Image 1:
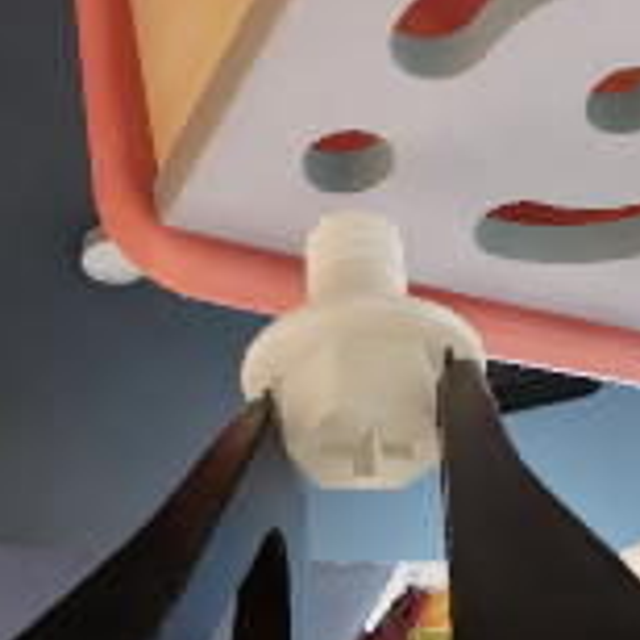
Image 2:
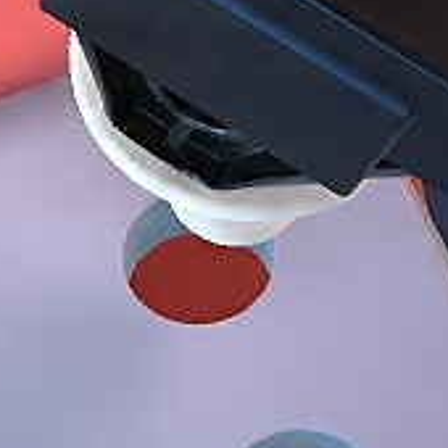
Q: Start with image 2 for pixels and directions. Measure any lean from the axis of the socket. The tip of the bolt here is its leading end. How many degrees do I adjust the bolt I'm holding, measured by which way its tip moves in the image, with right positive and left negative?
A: 5°

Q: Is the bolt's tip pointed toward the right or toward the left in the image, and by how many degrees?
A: Toward the left, 5°

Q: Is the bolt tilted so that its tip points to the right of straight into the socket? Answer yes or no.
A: no

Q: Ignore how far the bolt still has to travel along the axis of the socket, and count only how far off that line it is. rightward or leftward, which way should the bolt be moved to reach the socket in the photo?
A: leftward

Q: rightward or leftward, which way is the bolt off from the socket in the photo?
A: rightward

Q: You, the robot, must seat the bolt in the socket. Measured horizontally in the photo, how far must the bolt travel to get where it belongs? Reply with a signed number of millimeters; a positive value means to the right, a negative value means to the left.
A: -4 mm

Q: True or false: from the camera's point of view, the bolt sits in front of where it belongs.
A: True

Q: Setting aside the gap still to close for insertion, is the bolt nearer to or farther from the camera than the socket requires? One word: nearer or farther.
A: nearer

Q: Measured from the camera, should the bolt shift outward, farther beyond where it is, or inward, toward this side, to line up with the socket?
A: Outward
